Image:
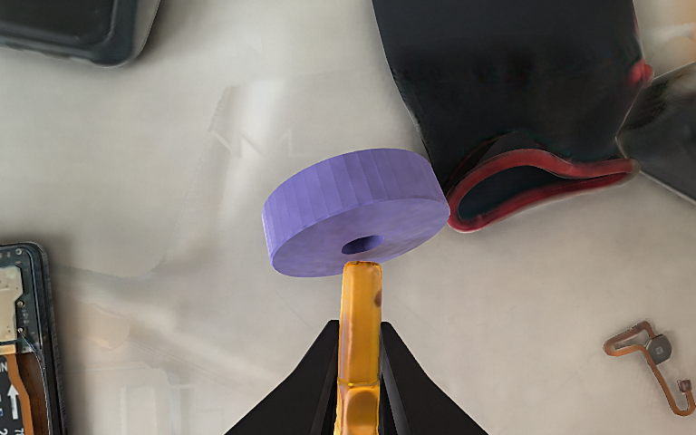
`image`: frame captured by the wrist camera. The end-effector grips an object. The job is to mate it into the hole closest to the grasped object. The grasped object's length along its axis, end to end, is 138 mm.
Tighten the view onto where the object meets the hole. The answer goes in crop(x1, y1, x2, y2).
crop(270, 180, 510, 420)
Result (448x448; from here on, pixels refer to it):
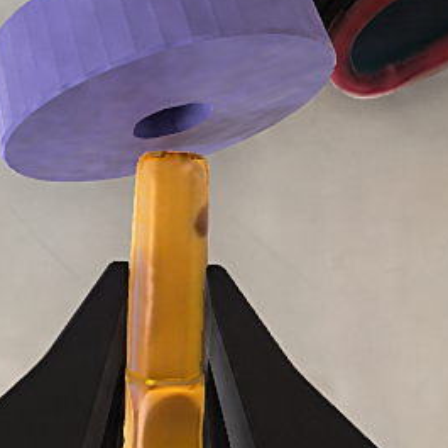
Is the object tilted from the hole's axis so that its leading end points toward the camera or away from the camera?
toward
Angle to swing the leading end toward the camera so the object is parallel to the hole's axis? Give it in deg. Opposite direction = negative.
-14
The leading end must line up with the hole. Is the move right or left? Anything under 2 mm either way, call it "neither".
neither
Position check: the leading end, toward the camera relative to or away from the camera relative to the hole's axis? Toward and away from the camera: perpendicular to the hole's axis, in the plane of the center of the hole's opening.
away
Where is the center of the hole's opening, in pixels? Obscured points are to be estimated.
(172, 121)
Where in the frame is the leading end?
(173, 151)
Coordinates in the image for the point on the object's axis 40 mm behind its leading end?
(163, 400)
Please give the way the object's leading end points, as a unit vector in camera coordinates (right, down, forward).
[0.05, -0.99, 0.16]
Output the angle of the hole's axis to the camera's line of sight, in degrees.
72°
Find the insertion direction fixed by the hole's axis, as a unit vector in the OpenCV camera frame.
[-0.26, -0.88, 0.40]
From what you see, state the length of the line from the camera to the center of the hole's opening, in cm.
10.2 cm
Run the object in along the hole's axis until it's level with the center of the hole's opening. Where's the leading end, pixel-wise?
(169, 138)
